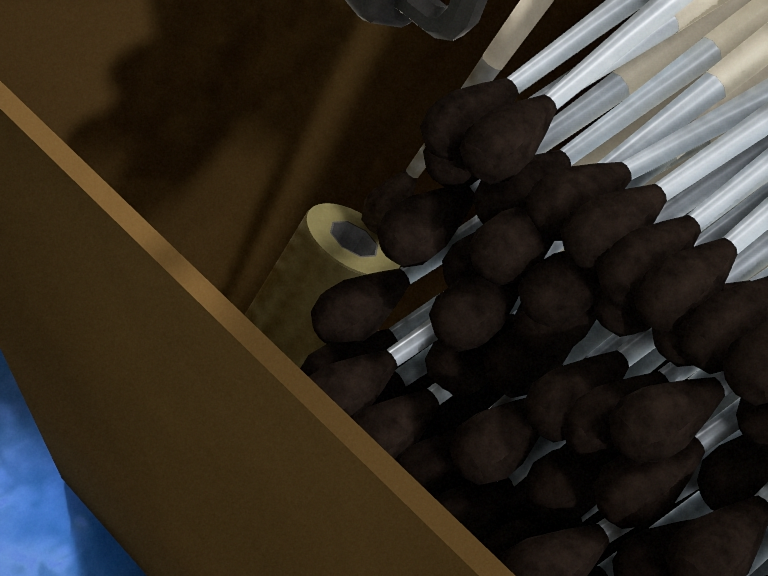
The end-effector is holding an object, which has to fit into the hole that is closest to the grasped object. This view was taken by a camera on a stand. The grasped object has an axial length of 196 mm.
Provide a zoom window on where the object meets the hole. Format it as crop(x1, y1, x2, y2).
crop(290, 130, 460, 300)
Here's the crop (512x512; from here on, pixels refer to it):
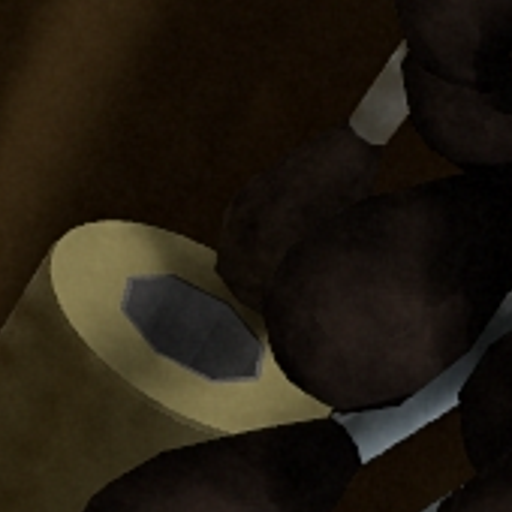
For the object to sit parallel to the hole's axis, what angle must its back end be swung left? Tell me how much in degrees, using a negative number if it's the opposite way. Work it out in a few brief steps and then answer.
Leading end at [247, 297]
20 mm back along its center line: [367, 130]
If it were straight, that would be at [355, 128]
The difference has a component of 11.9 px right
At about 11.46 px/mm, that's 11.9 / 11.46 = 1.0 mm
Its back end leans asin(1.0 / 20) = 3° that way, so its leading end points left
Answer: +3
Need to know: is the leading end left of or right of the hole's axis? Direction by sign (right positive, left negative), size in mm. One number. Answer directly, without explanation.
+2.6
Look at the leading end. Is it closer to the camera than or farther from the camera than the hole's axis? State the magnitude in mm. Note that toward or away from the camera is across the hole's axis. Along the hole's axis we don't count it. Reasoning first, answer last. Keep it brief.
Leading end at [247, 297], hole at [193, 328]
Gap along the axis ≈ 2.1 mm
Pushed straight in, it lands at [236, 314]
Its miss has a component of 35.0 px farther from the camera
Scale that way ≈ 5.54 px/mm
Offset = 35.0 / 5.54 = 6.3 mm
Answer: Farther, 6.3 mm
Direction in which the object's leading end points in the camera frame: [-0.53, 0.71, 0.46]
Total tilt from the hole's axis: 4 degrees
